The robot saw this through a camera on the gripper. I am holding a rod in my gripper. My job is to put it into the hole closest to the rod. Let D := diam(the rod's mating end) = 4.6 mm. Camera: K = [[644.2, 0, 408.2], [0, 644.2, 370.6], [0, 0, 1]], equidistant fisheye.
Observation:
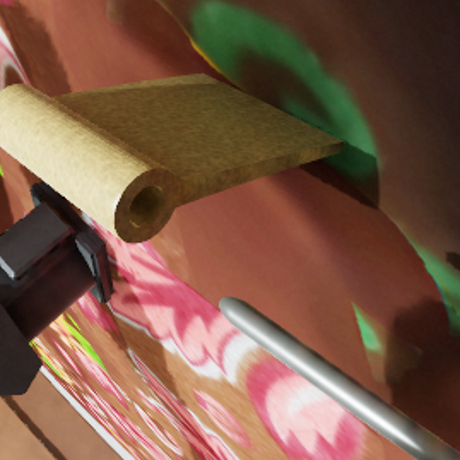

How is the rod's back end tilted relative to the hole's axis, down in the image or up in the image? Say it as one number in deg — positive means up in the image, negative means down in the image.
0
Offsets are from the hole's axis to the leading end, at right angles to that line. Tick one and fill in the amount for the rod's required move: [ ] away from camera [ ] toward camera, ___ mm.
Toward camera, 6 mm
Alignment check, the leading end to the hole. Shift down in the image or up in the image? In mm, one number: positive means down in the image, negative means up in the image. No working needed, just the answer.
-6
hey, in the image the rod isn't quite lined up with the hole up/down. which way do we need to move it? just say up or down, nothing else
up
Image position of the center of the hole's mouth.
(147, 206)
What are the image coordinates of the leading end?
(222, 300)
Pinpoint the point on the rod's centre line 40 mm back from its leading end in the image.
(410, 437)
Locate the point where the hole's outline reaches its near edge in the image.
(134, 197)
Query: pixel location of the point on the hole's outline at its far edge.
(159, 215)
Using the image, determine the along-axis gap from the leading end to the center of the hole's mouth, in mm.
21 mm
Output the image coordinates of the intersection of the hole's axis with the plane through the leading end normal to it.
(225, 260)
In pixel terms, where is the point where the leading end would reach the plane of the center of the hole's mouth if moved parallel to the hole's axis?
(146, 245)
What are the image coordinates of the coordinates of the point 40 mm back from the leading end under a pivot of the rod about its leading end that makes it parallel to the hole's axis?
(411, 436)
